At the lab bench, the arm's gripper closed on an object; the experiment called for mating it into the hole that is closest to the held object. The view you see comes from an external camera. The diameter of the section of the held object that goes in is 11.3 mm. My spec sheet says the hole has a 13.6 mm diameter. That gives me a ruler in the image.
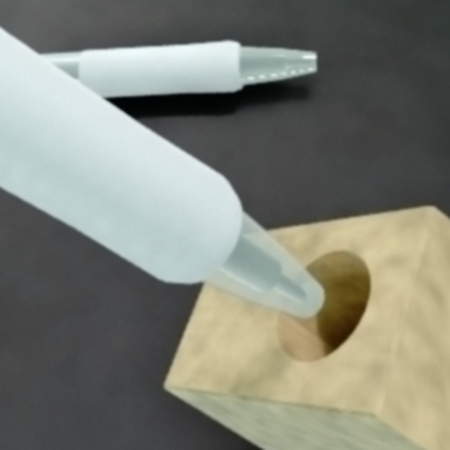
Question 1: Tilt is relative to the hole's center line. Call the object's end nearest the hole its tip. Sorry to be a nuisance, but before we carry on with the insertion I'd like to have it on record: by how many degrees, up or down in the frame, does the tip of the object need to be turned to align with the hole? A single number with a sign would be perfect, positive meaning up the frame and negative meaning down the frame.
-2°
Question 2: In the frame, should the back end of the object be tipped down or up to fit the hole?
up
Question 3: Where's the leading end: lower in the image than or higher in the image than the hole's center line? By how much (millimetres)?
0 mm
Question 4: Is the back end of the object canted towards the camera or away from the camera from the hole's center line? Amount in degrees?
11° towards
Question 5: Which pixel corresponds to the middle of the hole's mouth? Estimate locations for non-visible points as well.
(321, 304)
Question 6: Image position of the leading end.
(308, 299)
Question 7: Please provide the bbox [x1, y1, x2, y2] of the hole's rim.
[276, 250, 371, 362]
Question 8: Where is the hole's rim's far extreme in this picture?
(291, 283)
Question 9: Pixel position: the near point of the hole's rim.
(356, 328)
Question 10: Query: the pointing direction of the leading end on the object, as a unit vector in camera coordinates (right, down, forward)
[0.75, 0.50, 0.44]
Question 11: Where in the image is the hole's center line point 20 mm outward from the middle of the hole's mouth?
(185, 209)
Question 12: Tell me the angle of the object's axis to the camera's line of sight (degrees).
43
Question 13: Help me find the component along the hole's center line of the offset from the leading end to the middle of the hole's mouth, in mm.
2
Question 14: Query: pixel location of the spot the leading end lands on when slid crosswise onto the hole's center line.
(307, 294)
